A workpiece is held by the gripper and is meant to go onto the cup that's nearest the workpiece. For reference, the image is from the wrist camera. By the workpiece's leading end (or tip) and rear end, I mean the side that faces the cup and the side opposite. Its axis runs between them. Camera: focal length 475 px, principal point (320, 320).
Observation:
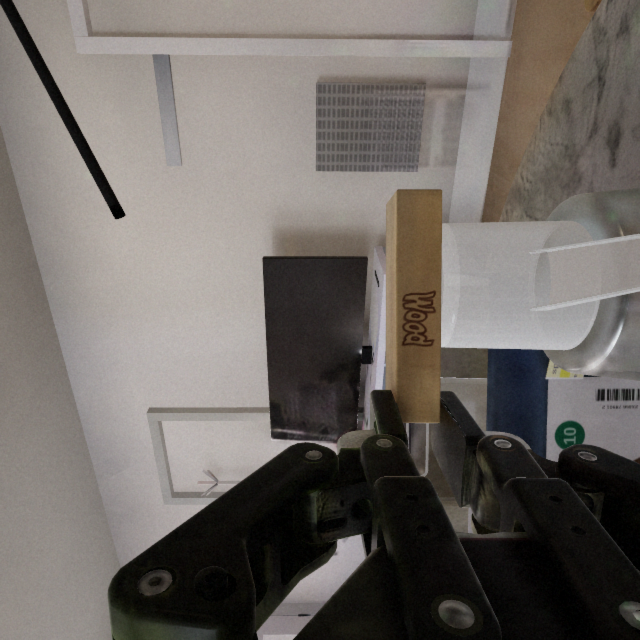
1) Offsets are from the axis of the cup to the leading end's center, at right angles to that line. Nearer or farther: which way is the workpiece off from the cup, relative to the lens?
Nearer
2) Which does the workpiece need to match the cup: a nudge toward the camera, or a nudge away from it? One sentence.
It needs a nudge away from the camera.
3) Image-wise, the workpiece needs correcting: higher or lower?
Higher
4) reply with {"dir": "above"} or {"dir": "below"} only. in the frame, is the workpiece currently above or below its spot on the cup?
{"dir": "below"}
